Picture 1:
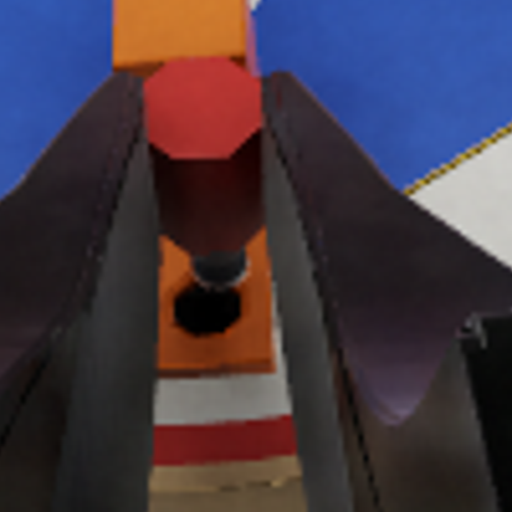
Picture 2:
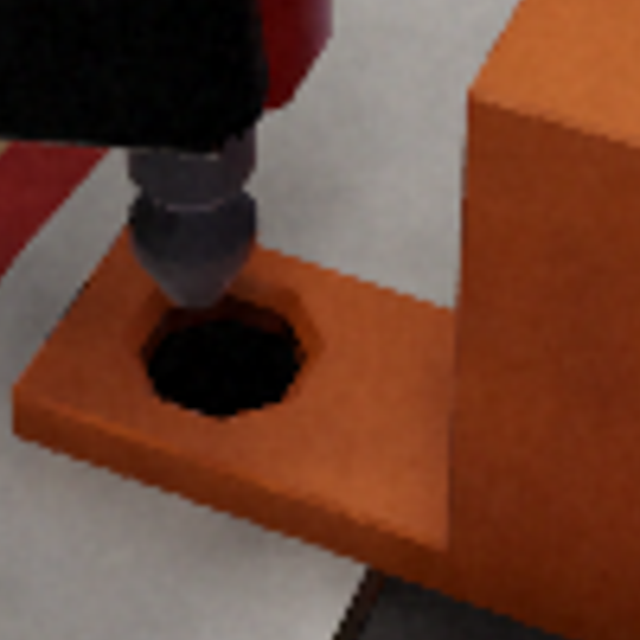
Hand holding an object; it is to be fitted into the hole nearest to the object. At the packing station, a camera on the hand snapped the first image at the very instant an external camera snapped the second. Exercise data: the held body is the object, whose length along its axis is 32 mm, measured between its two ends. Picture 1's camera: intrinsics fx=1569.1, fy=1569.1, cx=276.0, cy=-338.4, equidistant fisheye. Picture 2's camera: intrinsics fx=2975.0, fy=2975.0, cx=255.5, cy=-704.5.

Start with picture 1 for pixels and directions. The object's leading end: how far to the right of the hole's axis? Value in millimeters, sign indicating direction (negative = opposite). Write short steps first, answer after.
Lower end at (222, 282), hole at (206, 303)
Gap along the axis ≈ 4.8 mm
Pushed straight in, it lands at (225, 305)
Its miss has a component of 19.2 px to the right
Scale that way ≈ 9.18 px/mm
Offset = 19.2 / 9.18 = 2.1 mm
Final answer: 2.1
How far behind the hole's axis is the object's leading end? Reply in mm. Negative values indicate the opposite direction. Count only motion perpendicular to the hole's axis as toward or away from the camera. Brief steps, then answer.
Picture 1: lower end at (222, 282), hole at (206, 303)
Picture 2: lower end at (196, 293), hole at (223, 342)
Let g be the gap along the axis, d the offset away from picture 1's camera, and s the offset to the right in picture 1
s ≈ 2.1 mm
In picture 1 it looks 2.0 mm out along the axis: 0.53 g + 0.85 d - 0.01 s = 2.0
In picture 2 it looks 2.1 mm out along the axis: 0.71 g - 0.22 d - 0.67 s = 2.1
Solving: g = 4.8 mm, d = -0.6 mm
Final answer: -0.6
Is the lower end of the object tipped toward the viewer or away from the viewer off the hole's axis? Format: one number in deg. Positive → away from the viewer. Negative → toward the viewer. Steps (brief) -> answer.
Lower end at (222, 282)
30 mm back along its center line: (200, 115)
If it were straight, that would be at (194, 110)
The difference has a component of 5.4 px toward the viewer
At about 8.34 px/mm, that's 5.4 / 8.34 = 0.6 mm
Its rear end leans asin(0.6 / 30) = 1° that way, so its lower end points away from the viewer
Final answer: 1
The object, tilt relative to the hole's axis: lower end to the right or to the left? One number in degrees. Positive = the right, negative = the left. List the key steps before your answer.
Lower end at (222, 282)
30 mm back along its center line: (200, 115)
If it were straight, that would be at (194, 110)
The difference has a component of 5.6 px to the right
At about 10.83 px/mm, that's 5.6 / 10.83 = 0.5 mm
Its rear end leans asin(0.5 / 30) = 1° that way, so its lower end points to the left
Final answer: -1
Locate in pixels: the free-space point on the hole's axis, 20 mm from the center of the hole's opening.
(187, 200)
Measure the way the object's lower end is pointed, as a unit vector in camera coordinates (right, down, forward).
[0.04, 0.81, 0.59]
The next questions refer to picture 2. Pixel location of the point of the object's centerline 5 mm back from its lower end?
(193, 212)
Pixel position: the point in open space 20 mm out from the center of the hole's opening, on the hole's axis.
(223, 10)
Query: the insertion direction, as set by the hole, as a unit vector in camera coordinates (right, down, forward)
[-0.01, 0.90, 0.43]
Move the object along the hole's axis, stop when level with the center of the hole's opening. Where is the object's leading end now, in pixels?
(196, 370)
